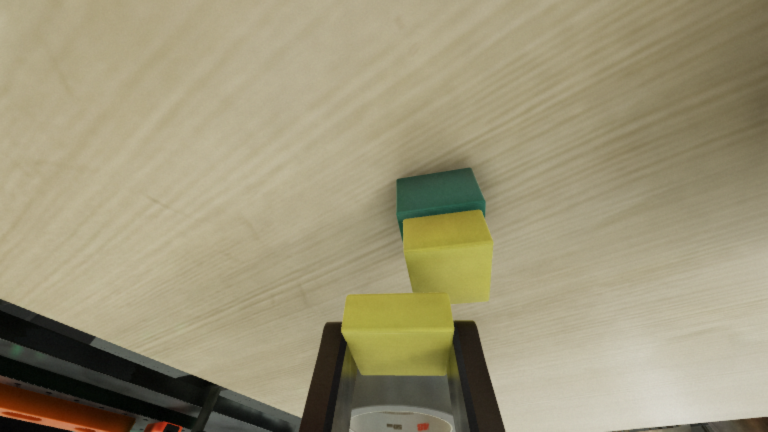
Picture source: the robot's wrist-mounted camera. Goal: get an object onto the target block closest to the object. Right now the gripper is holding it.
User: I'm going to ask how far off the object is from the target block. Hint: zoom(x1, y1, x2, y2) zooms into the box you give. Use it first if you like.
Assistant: zoom(200, 92, 540, 432)
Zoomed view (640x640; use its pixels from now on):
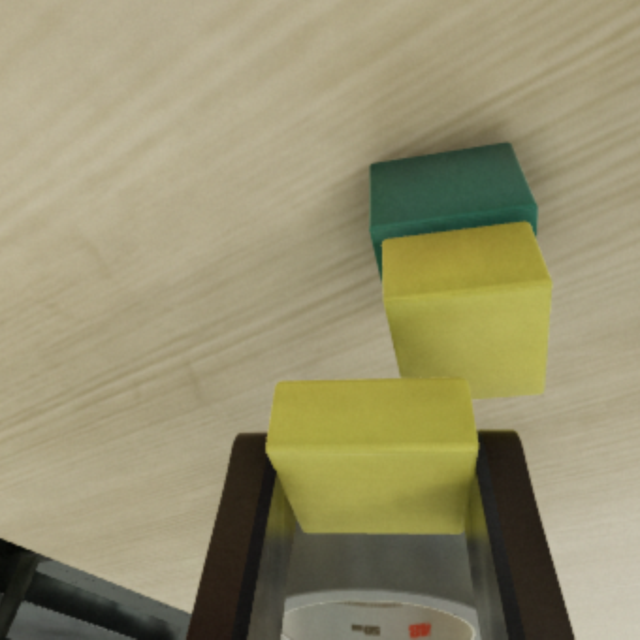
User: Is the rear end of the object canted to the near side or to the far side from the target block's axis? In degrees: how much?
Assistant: far side, 3 degrees
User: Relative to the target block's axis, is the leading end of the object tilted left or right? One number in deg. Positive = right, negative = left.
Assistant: 0
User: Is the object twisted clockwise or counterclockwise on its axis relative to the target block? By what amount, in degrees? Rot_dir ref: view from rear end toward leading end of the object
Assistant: clockwise, 6 degrees
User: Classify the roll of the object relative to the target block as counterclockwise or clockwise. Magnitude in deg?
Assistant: clockwise, 6 degrees
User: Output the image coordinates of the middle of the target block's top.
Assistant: (471, 353)
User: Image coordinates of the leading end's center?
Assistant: (376, 428)
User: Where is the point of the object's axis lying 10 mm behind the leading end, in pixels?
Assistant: (376, 492)
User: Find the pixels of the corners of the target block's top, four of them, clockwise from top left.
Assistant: (381, 301), (555, 282), (546, 396), (405, 407)
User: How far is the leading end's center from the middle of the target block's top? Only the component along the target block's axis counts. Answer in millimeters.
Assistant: 14.7 mm
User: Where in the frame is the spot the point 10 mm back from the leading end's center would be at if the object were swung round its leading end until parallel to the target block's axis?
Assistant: (376, 490)
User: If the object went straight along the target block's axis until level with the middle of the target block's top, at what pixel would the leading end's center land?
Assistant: (375, 355)
